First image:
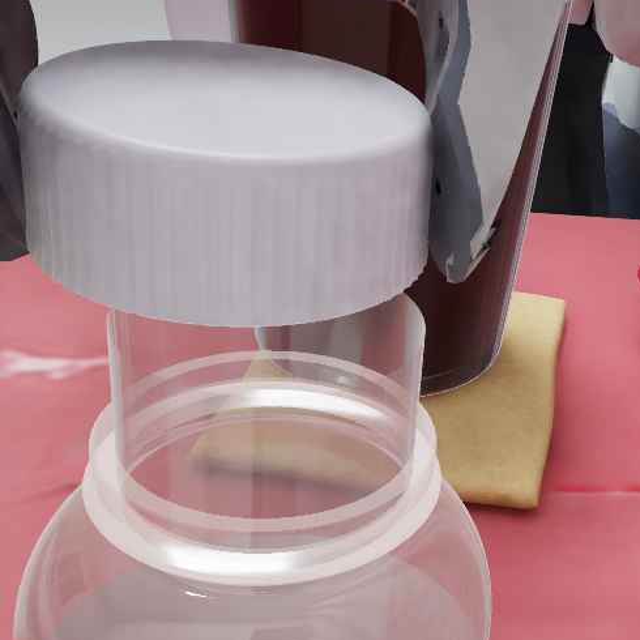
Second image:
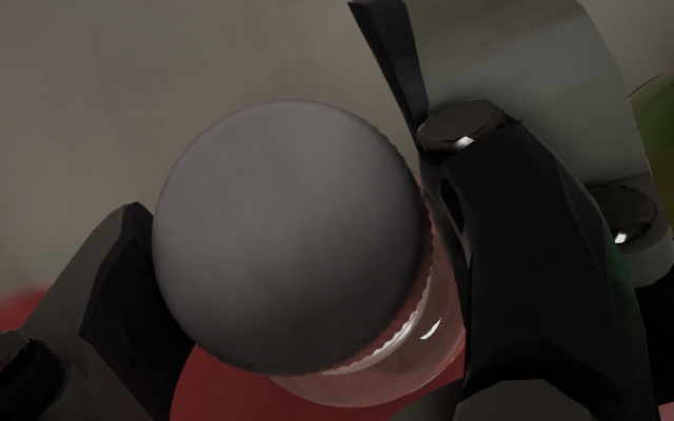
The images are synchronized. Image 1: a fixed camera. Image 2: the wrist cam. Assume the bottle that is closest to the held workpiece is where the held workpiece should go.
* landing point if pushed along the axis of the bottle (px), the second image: [339, 260]

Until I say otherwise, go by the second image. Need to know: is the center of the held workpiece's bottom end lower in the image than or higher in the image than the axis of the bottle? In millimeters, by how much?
1.6 mm higher

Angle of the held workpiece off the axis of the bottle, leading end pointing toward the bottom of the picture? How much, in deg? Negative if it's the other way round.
-1
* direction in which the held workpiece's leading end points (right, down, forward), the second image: [0.20, 0.16, 0.97]
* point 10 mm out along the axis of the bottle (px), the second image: [311, 264]
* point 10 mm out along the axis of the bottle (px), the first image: [273, 363]
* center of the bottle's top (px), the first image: [271, 429]
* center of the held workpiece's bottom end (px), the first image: [239, 241]
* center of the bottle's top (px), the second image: [322, 268]
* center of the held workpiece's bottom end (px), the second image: [308, 244]
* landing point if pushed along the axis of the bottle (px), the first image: [239, 432]
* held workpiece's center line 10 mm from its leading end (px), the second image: [292, 237]
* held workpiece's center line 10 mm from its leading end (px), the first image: [239, 159]
